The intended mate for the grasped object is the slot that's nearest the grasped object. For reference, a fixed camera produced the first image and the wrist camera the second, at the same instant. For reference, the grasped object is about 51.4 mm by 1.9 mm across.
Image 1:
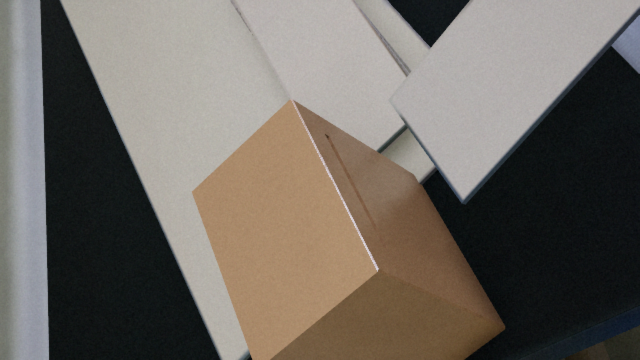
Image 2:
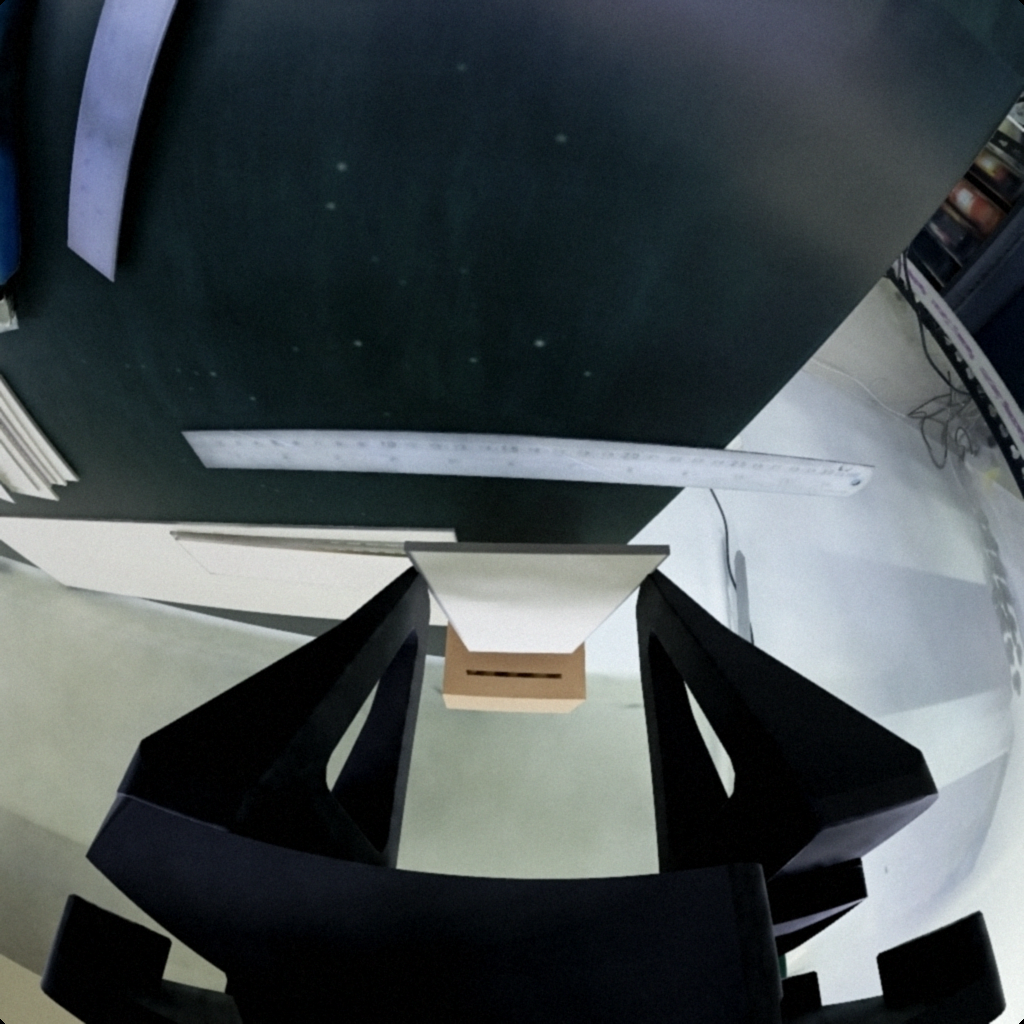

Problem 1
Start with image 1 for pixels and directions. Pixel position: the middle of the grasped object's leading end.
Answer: (423, 150)

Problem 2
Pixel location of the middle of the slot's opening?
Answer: (355, 188)

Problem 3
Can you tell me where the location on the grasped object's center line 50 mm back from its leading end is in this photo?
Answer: (527, 30)

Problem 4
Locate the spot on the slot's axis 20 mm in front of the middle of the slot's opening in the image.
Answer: (400, 149)

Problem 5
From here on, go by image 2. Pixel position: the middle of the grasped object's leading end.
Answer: (520, 650)

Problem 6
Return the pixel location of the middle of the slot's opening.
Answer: (514, 674)

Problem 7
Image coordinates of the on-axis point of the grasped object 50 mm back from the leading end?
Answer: (523, 636)

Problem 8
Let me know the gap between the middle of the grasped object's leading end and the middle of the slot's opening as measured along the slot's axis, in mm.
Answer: 24.7 mm

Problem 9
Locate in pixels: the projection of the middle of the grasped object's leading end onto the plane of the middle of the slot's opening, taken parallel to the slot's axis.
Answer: (516, 662)

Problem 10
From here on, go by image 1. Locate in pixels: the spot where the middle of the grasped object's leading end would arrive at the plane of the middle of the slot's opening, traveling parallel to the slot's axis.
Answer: (368, 197)

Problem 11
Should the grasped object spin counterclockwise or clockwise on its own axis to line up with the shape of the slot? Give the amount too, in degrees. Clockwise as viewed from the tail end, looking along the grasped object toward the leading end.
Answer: Clockwise, 1 degree

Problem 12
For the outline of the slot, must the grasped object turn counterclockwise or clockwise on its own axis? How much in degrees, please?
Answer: Clockwise, 1 degree

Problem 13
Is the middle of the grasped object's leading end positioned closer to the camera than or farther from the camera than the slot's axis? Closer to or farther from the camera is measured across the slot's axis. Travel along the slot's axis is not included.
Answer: Farther

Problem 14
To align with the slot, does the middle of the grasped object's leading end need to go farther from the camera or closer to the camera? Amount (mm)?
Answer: Closer, 5.0 mm

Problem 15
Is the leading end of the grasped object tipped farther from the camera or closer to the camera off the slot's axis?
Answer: Farther

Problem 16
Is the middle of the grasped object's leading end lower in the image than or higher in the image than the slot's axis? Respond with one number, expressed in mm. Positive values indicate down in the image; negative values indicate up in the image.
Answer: 5.1

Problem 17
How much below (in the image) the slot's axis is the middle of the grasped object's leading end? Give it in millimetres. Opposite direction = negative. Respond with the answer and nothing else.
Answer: 5.1

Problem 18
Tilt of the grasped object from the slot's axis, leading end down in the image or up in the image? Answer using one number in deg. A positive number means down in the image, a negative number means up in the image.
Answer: 8

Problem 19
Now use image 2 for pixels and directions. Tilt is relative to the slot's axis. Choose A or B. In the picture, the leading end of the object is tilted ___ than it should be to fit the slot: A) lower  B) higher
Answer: B

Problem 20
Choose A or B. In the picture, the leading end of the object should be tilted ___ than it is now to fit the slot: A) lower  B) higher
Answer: A

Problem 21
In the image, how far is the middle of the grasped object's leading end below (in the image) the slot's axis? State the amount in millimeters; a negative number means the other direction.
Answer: -7.1

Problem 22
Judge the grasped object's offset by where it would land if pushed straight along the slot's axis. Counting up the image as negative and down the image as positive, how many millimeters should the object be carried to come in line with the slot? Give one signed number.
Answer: +7.1 mm
